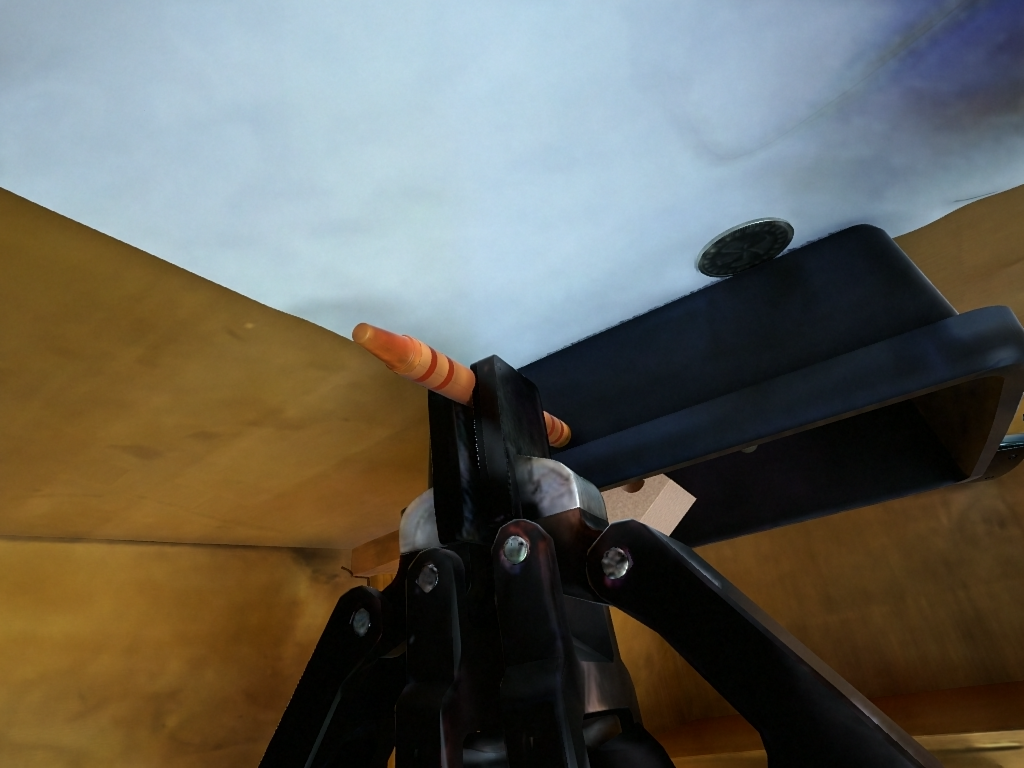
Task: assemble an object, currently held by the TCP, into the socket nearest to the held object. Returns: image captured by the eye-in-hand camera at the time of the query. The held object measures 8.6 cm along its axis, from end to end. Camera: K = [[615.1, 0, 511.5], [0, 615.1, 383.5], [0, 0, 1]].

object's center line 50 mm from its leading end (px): [468, 388]
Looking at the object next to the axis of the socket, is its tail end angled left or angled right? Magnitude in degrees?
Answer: left, 1°
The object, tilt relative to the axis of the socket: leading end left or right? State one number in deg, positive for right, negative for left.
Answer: 1
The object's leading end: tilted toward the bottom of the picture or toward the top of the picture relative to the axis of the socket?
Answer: up
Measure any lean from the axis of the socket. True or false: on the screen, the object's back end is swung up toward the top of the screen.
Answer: False
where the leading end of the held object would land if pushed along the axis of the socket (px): [627, 477]
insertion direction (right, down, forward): [0.46, 0.31, 0.83]
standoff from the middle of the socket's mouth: 65.3 mm
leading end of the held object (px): [559, 435]
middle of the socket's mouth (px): [631, 479]
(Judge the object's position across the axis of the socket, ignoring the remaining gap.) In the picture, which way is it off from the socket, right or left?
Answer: left
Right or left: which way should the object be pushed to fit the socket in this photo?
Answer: It should be pushed to the right.
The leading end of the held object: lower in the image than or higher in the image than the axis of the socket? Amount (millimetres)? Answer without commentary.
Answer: higher, 0.9 mm
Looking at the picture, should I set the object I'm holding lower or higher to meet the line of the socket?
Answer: lower
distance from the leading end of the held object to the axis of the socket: 1.8 mm
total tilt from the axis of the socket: 2°
